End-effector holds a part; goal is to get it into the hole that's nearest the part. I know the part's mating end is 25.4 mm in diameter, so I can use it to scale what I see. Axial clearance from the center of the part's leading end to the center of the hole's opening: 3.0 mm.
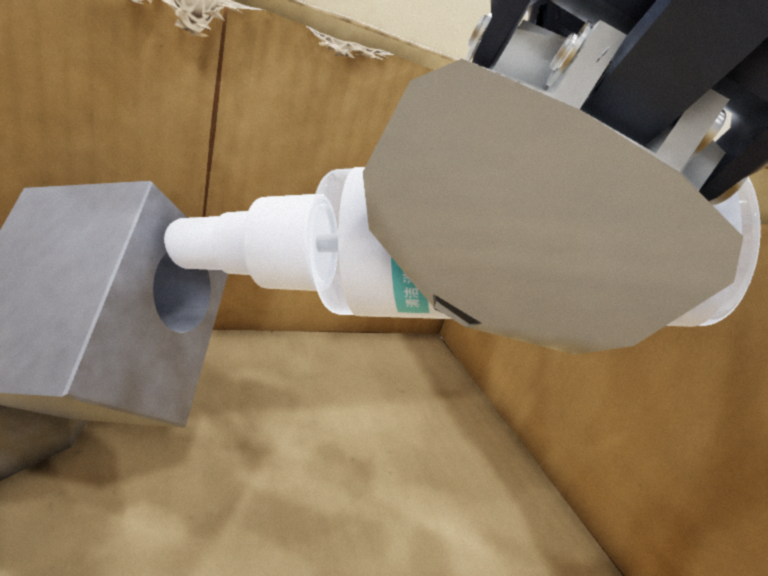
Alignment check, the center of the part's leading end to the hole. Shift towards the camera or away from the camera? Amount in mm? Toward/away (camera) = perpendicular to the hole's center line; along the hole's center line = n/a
5 mm away
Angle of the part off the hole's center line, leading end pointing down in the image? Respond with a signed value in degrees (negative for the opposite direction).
-1.0
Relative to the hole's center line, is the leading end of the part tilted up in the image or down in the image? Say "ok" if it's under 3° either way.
ok
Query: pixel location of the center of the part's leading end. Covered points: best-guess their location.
(180, 243)
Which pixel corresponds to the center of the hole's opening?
(184, 289)
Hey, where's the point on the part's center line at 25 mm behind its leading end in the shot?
(258, 243)
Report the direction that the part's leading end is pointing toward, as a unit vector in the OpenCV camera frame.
[-0.98, -0.02, 0.20]
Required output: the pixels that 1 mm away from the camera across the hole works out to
2.1
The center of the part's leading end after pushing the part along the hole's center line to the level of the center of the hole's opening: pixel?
(171, 243)
